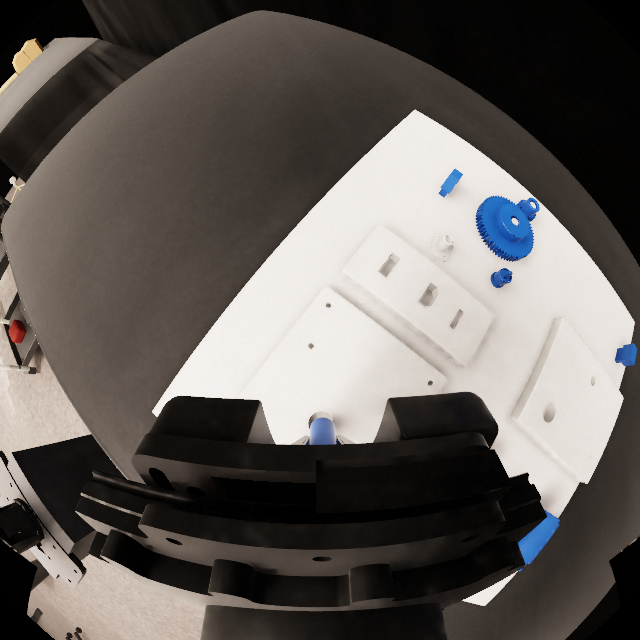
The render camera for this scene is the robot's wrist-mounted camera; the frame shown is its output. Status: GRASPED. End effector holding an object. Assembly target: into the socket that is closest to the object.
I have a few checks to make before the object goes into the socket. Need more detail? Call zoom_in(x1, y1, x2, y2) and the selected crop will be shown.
zoom_in(270, 370, 370, 470)
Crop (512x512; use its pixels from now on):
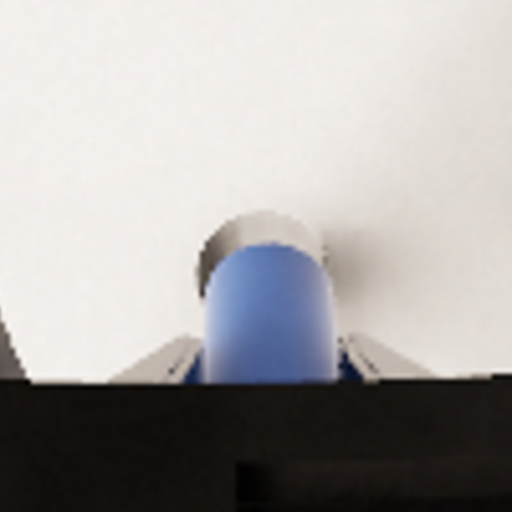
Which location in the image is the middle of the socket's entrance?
[263, 275]
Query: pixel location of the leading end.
[269, 296]
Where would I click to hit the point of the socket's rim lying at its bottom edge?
[263, 339]
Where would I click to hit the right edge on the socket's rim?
[329, 275]
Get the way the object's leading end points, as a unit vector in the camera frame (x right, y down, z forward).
[0.00, -0.10, 0.99]
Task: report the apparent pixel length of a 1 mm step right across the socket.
7.7
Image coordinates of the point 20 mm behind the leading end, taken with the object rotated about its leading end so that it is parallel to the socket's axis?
[273, 333]
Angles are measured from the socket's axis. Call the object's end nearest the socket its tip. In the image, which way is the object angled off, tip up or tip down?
Tip up
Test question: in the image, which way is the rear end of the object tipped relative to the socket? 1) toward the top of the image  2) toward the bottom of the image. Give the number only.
2
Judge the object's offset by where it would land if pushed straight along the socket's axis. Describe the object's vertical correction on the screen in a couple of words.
Move it up
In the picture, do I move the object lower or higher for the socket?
Move it higher in the picture.
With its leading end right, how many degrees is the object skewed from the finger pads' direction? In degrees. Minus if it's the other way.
0
